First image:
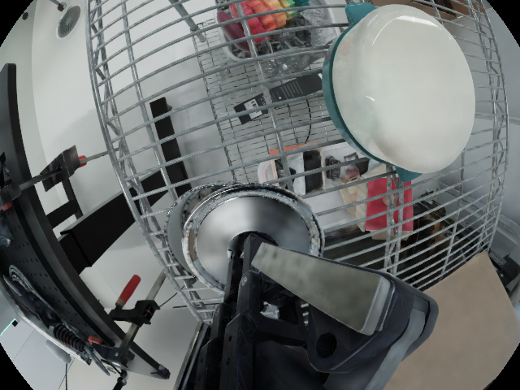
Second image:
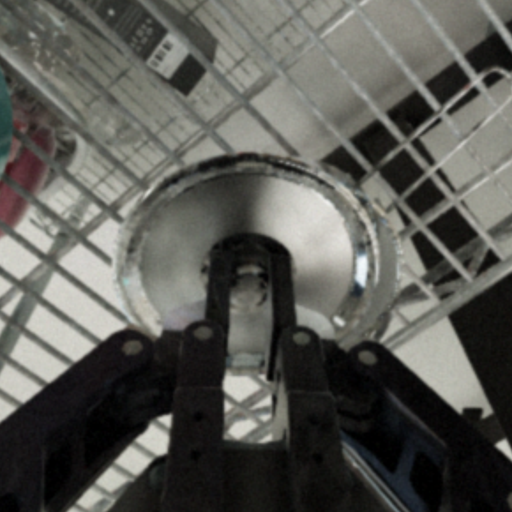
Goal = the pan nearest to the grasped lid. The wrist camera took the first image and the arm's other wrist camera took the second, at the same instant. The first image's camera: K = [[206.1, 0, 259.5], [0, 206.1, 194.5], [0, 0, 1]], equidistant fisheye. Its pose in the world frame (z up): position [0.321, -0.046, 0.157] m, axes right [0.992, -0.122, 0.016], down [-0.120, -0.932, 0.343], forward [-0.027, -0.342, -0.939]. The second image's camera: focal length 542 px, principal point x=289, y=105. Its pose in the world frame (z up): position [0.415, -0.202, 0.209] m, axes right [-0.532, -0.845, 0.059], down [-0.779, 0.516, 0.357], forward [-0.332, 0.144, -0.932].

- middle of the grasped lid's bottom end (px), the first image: x=253, y=249

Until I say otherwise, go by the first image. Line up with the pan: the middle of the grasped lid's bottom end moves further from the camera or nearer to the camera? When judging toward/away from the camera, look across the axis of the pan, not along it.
further

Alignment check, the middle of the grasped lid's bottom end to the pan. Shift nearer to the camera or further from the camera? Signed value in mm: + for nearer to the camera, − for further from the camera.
-10.3

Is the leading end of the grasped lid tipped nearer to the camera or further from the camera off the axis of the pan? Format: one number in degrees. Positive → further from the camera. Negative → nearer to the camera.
0
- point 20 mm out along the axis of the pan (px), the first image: x=219, y=261
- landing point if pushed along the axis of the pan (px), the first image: x=253, y=238
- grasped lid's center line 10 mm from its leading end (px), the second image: x=248, y=284
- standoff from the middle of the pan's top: 15.1 mm
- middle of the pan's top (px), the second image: x=288, y=279
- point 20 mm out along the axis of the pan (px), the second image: x=291, y=314
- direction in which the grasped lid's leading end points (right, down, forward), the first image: [-0.03, -0.35, 0.94]
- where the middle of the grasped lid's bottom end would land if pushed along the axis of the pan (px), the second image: x=248, y=243
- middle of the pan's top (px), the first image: x=222, y=245
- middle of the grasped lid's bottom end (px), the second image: x=248, y=267
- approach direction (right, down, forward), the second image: [-0.06, -0.36, 0.93]

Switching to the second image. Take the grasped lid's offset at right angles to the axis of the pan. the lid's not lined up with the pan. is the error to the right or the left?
to the left

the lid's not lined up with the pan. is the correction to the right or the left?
to the right
